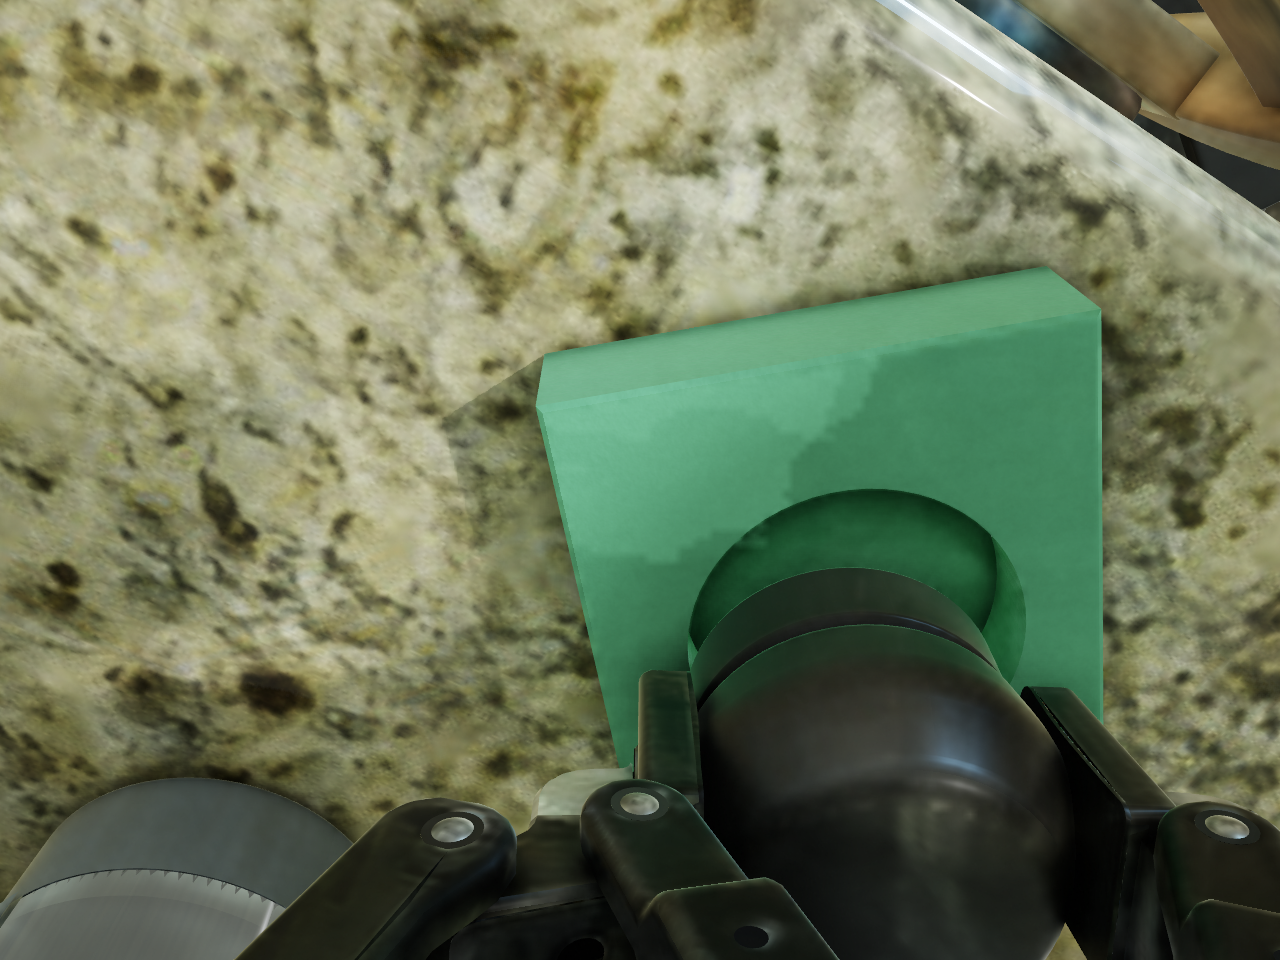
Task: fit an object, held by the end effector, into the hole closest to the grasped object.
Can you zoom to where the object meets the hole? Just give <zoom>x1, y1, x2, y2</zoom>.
<zoom>480, 330, 1110, 960</zoom>
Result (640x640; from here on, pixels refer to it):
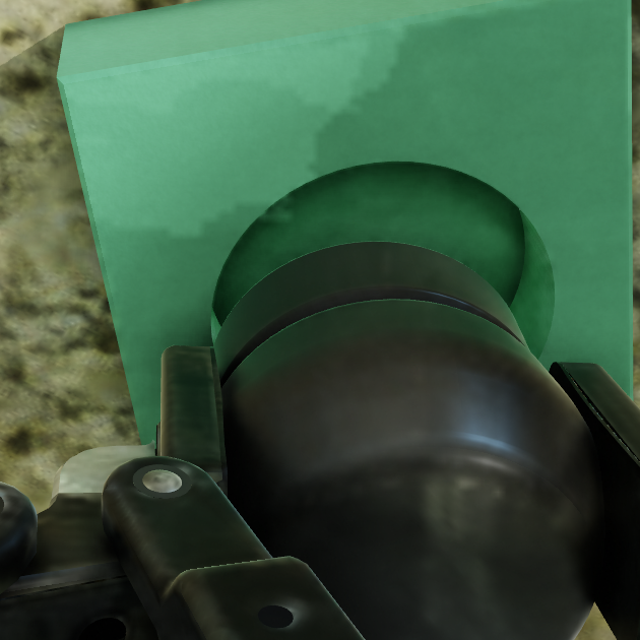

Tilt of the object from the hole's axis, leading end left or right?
Right

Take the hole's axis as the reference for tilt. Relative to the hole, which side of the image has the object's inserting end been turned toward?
Right

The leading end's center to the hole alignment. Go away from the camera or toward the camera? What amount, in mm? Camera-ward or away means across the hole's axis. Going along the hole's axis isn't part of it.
Toward, 3 mm

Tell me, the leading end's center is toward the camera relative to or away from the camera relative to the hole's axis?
Away

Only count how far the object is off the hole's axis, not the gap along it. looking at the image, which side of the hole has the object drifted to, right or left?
left

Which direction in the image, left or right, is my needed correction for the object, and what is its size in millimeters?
Right, 5 mm
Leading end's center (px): [364, 376]
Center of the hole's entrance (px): [382, 317]
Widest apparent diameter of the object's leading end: 317 px
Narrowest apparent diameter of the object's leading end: 259 px
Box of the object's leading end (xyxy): [208, 239, 523, 499]
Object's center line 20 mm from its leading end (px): [386, 466]
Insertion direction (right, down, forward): [-0.02, -0.43, 0.90]
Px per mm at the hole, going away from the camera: 5.4
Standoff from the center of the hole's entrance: 9 mm
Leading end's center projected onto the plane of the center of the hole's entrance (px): [354, 342]
